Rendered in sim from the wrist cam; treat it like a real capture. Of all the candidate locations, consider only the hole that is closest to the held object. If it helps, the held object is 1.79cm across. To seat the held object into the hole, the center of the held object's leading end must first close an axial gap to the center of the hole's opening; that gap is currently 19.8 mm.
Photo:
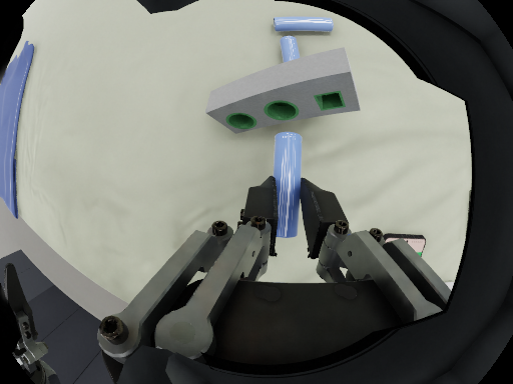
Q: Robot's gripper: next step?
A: Swing the held object's rear end 9.6° towards the camera, pivoting on its leading end. Shift the held object 6 mm left. Then push it straight in.
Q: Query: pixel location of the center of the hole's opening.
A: (281, 111)
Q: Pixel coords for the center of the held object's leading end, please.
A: (288, 135)
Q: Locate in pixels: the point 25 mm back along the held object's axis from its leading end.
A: (287, 173)
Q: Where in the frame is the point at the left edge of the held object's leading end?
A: (274, 135)
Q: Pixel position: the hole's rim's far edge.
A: (281, 118)
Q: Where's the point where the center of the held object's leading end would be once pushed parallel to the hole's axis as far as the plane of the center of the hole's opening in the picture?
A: (289, 111)
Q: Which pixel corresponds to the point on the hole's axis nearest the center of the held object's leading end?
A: (280, 135)
